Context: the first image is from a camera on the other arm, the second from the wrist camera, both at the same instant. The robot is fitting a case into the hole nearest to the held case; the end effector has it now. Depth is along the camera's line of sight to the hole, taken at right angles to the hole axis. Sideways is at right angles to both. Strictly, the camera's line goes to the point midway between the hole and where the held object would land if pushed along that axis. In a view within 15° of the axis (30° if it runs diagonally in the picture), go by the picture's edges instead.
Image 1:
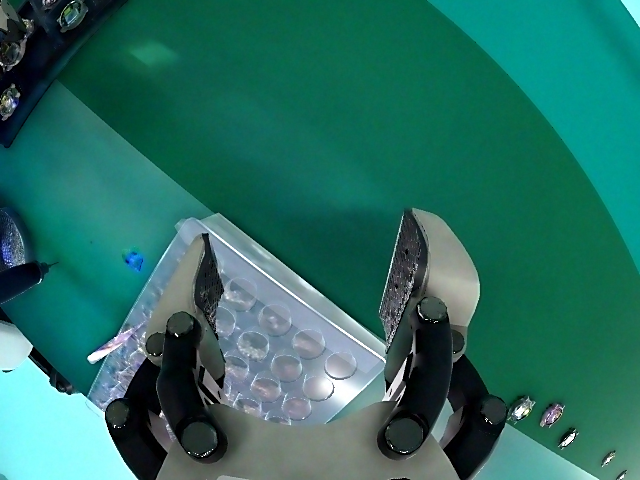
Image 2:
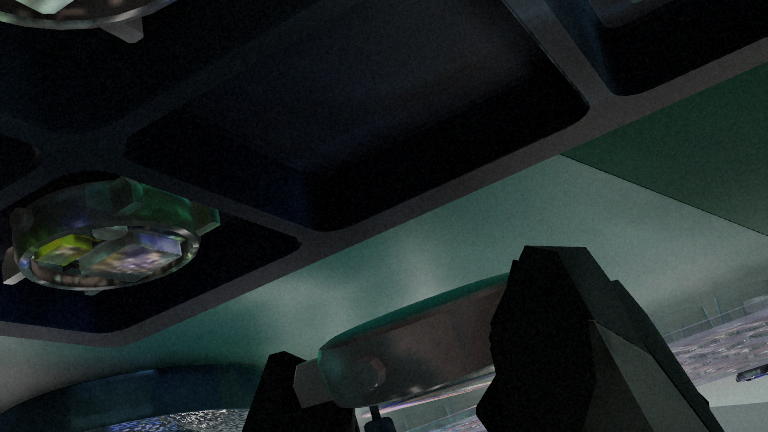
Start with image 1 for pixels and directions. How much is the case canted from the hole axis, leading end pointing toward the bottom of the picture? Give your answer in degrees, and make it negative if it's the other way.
-10
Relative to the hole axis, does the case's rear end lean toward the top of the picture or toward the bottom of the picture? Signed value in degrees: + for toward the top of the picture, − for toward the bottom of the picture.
-10
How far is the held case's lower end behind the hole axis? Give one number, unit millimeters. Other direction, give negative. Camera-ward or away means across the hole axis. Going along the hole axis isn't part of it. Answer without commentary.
0.1
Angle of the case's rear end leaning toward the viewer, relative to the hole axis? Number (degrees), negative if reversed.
17
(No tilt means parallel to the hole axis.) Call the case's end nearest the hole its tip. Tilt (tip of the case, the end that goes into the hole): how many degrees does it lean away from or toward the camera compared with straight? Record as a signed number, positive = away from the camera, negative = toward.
17°
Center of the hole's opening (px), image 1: (32, 56)
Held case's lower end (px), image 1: (14, 50)
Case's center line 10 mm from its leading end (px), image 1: (9, 49)
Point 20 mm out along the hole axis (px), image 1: (21, 52)
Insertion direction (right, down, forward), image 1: [-0.03, -0.18, 0.98]
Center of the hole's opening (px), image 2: (376, 130)
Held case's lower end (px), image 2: (423, 305)
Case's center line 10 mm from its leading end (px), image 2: (445, 365)
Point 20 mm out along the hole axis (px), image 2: (405, 235)
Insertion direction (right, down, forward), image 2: [-0.23, -0.90, 0.38]
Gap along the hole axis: 32.1 mm
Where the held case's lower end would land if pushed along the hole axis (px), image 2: (376, 129)
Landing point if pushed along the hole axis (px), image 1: (32, 56)
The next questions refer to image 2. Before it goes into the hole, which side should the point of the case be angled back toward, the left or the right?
It should be angled back toward the right.
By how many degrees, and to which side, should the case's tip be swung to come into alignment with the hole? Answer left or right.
5 degrees, right
